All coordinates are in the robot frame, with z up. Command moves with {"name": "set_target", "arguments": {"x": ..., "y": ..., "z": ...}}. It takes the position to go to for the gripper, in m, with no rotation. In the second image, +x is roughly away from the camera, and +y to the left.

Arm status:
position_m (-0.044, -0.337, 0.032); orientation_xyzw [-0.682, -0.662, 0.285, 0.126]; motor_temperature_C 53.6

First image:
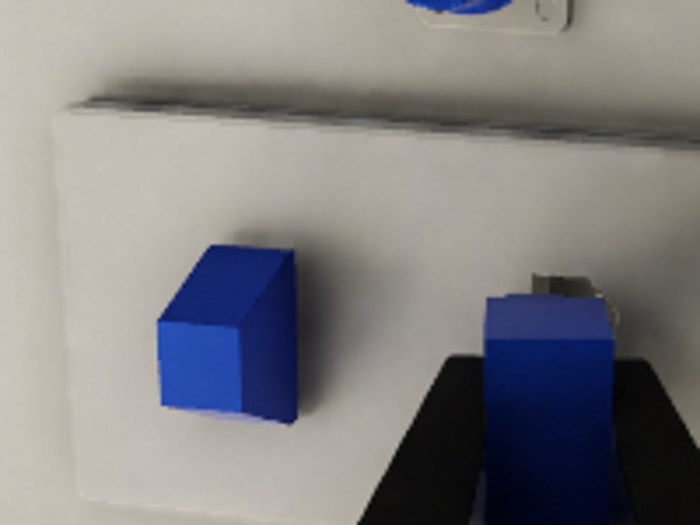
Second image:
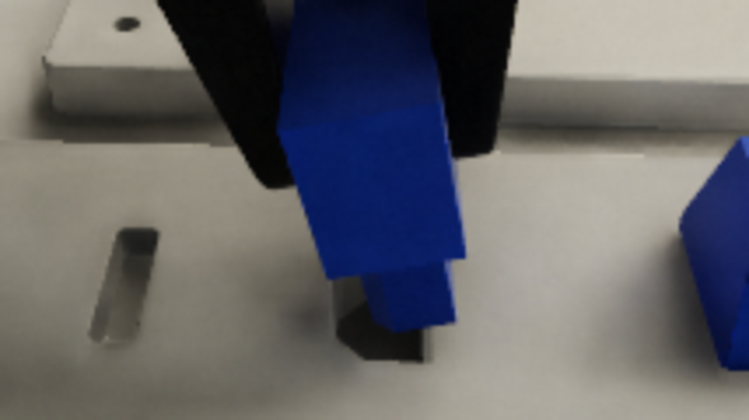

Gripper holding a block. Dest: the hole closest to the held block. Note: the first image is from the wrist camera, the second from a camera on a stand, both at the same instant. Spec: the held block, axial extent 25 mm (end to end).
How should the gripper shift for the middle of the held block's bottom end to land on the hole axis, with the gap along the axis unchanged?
{"name": "set_target", "arguments": {"x": -0.045, "y": -0.334, "z": 0.032}}
